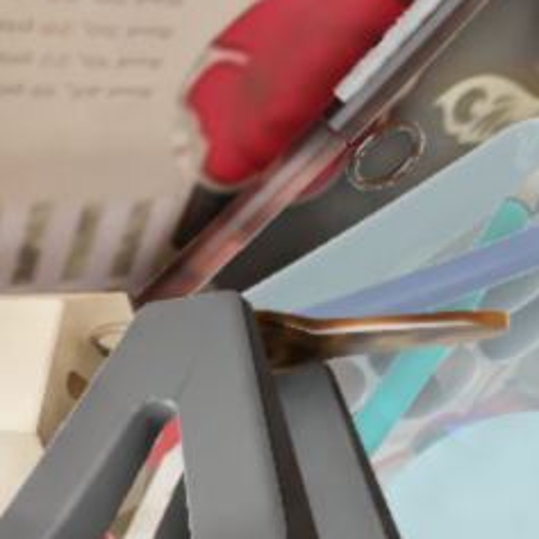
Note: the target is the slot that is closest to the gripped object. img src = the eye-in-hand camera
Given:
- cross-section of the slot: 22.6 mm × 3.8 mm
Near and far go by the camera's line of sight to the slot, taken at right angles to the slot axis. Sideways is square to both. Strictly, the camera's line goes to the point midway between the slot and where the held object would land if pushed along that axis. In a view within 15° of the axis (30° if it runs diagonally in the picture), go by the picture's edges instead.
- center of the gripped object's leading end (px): (95, 347)
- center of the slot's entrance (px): (104, 409)
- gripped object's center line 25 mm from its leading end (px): (270, 342)
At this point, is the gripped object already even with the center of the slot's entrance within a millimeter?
yes
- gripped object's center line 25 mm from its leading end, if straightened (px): (269, 343)
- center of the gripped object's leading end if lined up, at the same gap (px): (106, 409)
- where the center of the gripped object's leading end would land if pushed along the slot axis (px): (93, 347)
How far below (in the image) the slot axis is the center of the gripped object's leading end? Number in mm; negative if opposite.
-8.7
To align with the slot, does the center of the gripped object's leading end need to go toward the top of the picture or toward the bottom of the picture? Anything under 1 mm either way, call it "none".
down
